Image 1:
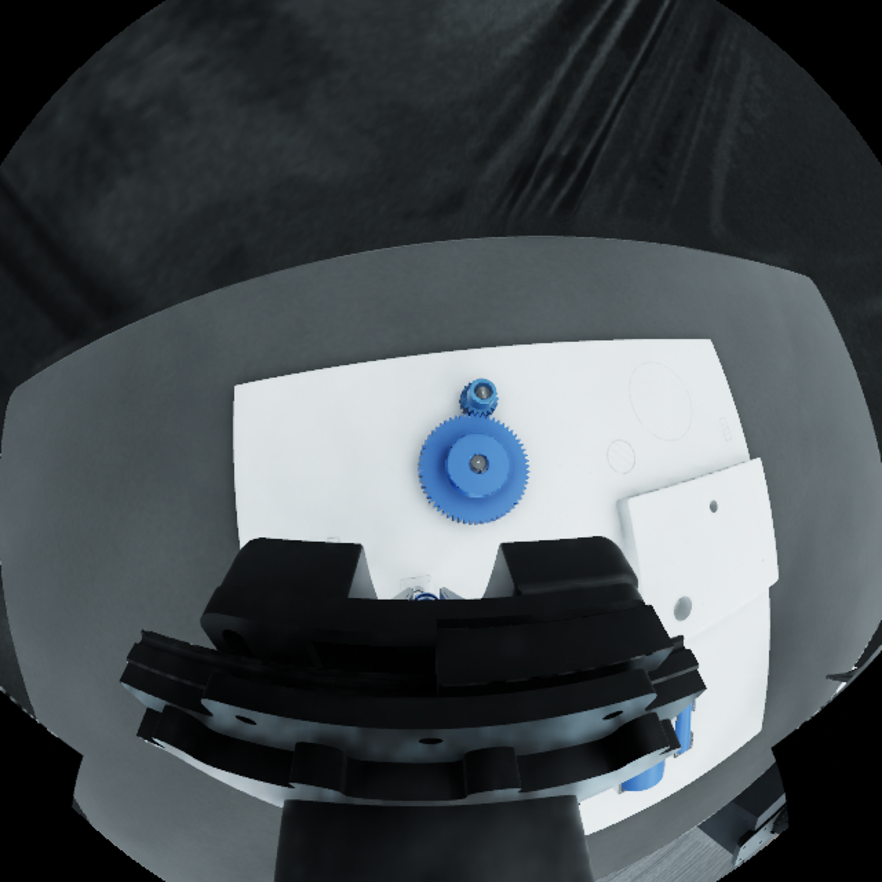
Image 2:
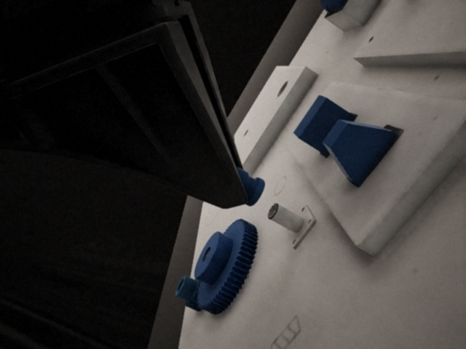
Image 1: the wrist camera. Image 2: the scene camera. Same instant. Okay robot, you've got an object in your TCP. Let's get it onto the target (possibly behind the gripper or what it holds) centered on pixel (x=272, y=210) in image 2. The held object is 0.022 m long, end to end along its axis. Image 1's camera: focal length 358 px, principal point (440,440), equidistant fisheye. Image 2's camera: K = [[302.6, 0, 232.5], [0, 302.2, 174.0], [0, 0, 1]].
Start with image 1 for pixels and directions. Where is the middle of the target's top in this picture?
(418,598)

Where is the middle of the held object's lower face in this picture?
(426,606)

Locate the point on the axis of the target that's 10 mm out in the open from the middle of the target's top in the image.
(418,602)

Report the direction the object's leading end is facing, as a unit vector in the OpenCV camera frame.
[-0.05, 0.25, 0.97]

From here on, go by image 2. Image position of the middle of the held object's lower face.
(257,193)

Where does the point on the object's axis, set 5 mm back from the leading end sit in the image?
(248,188)

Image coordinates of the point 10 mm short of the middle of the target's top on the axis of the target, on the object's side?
(254,201)

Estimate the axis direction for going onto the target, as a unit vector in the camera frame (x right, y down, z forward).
[0.86, 0.48, 0.19]

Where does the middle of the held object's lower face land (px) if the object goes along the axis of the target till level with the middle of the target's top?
(274,203)

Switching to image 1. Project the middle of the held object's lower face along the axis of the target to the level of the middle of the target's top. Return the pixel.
(425,602)

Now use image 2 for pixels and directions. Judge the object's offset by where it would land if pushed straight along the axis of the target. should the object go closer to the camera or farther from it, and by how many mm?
closer to the camera, 2 mm

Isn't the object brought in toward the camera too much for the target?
No

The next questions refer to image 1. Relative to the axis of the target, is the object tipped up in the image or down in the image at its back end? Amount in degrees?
0 degrees
